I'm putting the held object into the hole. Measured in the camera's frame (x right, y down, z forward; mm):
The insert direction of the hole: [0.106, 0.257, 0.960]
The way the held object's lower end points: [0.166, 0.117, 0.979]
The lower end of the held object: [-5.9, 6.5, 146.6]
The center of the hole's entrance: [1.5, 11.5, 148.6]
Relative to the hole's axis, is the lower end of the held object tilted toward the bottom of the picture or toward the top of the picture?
up
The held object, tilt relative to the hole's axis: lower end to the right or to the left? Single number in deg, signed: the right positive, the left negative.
3.5
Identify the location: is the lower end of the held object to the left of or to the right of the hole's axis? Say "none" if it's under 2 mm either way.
left
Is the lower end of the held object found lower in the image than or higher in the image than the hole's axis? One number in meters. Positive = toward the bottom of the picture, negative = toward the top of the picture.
-0.0043
